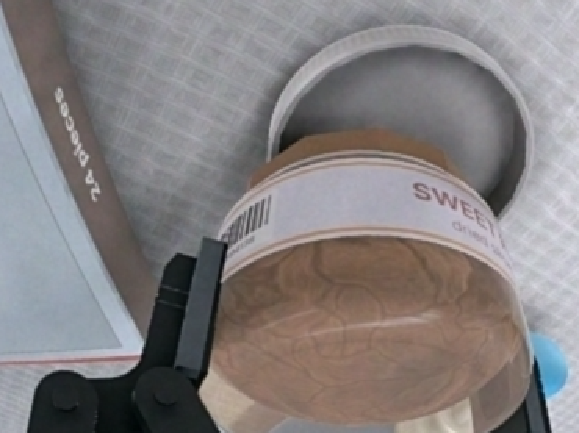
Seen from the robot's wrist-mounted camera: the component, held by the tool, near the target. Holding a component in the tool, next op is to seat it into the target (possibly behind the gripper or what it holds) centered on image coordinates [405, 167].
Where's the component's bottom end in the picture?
(358, 229)
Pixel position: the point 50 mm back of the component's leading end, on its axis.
(364, 367)
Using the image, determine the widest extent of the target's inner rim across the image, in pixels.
253 px
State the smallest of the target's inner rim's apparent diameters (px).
213 px
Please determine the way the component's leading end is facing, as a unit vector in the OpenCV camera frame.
[0.01, -0.69, 0.72]
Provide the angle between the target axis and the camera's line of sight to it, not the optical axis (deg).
34°
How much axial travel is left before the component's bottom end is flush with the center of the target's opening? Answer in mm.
5.6 mm
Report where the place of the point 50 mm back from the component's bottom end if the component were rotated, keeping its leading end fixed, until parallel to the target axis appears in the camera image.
(376, 356)
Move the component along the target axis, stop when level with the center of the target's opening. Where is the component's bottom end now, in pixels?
(356, 219)
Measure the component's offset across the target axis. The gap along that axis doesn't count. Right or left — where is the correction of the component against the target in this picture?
Right
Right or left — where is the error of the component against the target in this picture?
Left
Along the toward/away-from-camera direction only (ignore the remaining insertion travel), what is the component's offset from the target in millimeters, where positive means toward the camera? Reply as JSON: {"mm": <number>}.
{"mm": -15.2}
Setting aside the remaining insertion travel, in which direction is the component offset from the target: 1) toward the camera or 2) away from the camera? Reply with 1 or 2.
2
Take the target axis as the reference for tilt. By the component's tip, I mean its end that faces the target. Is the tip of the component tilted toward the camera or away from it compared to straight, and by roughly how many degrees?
Toward the camera, 5°
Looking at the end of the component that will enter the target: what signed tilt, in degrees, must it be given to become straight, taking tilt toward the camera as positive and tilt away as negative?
-5°
